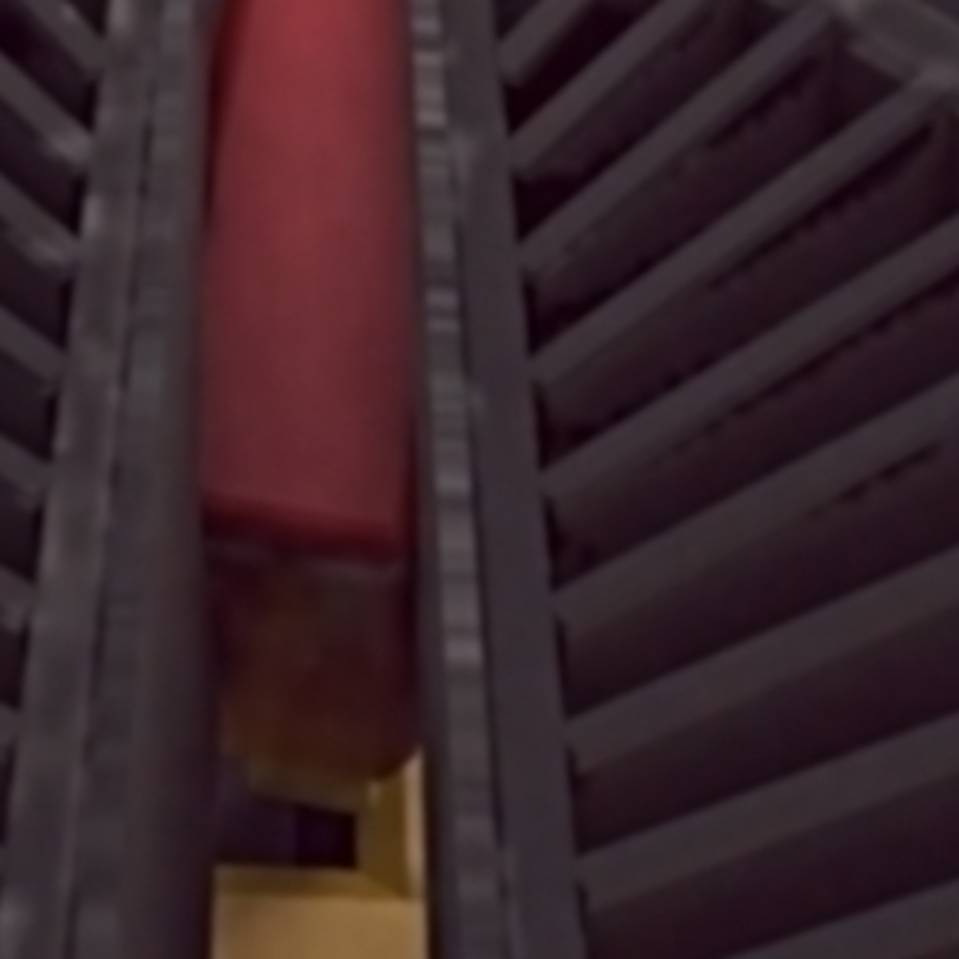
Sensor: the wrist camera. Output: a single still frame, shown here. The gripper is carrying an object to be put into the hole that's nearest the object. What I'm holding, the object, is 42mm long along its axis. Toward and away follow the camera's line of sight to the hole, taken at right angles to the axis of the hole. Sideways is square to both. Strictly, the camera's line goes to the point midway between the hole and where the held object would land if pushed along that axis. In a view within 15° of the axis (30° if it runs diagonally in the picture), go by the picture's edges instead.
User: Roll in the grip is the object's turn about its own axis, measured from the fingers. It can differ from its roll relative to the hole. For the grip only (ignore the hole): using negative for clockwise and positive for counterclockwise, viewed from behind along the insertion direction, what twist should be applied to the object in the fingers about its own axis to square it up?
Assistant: 11.3°
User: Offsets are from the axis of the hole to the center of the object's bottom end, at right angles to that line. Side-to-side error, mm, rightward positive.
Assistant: 1.4 mm
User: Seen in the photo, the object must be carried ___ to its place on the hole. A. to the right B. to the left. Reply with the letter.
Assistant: B
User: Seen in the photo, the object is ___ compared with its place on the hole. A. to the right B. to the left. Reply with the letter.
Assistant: A
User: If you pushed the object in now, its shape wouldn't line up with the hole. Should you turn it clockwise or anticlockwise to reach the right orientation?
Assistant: Turn it anticlockwise.
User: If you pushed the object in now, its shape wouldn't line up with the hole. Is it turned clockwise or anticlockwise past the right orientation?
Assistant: It's turned clockwise past it.
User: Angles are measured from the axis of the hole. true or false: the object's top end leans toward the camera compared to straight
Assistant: true
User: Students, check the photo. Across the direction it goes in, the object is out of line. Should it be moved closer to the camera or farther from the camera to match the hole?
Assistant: Closer
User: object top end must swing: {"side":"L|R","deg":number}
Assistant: {"side":"R","deg":6.2}
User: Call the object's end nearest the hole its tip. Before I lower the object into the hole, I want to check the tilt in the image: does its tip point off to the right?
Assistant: Yes
